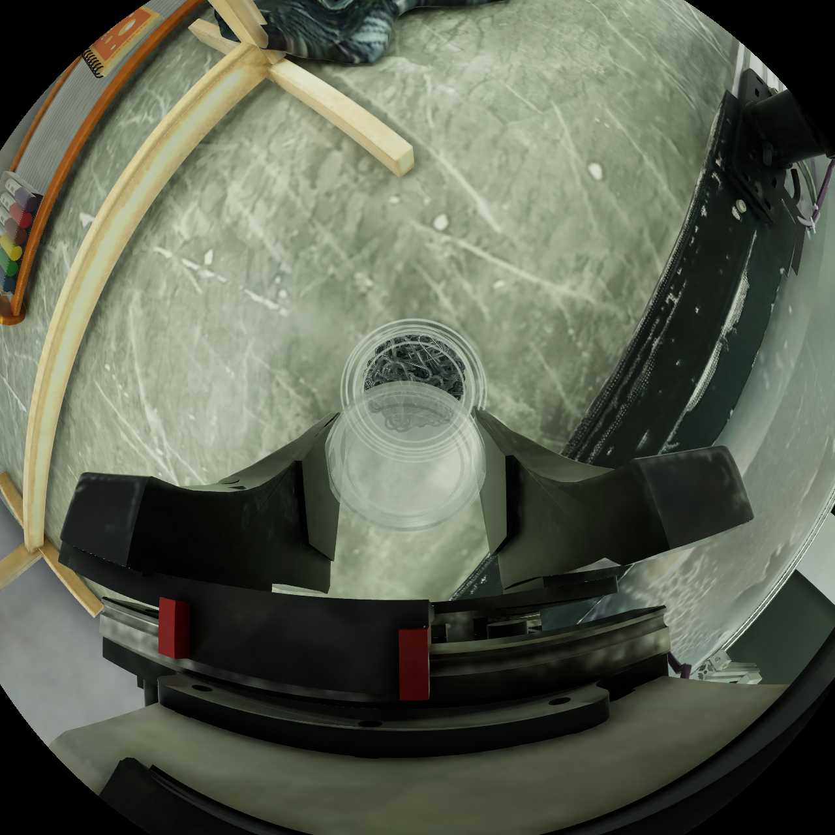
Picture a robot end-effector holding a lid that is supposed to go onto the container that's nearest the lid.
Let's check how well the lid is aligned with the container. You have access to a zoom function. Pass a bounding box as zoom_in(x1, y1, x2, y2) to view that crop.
zoom_in(250, 260, 580, 590)
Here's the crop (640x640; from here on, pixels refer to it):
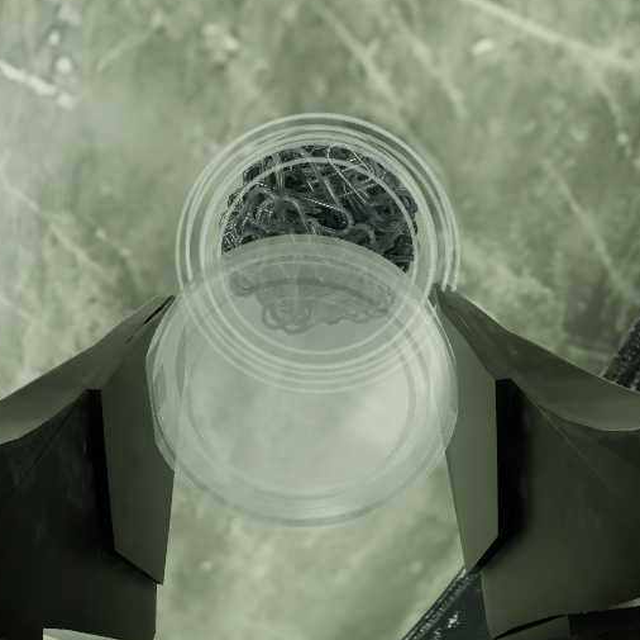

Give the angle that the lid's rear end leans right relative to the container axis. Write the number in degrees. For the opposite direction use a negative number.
1

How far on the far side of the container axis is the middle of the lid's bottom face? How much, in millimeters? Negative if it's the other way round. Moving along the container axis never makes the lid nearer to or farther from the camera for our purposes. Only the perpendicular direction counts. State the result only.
21.8

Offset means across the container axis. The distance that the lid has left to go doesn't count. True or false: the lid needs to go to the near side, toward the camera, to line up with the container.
True

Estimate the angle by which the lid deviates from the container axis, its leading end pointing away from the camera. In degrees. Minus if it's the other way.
-3

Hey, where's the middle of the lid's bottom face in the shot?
(302, 378)

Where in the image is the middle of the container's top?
(316, 260)

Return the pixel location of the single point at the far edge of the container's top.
(303, 371)

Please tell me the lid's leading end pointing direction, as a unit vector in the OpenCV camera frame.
[0.00, -0.33, 0.94]

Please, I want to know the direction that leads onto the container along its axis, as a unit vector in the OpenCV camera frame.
[0.01, -0.27, 0.96]

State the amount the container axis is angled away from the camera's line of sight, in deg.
12

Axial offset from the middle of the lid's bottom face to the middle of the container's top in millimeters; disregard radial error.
Can't tell exactly when looking along the axis: roughly 0 to 15 mm. A look from the side would settle it.

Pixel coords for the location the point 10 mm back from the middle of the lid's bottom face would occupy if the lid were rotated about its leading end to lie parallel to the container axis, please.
(299, 399)

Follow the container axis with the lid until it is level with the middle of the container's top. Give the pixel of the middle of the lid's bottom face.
(304, 359)

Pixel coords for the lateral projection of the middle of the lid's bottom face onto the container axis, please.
(315, 271)
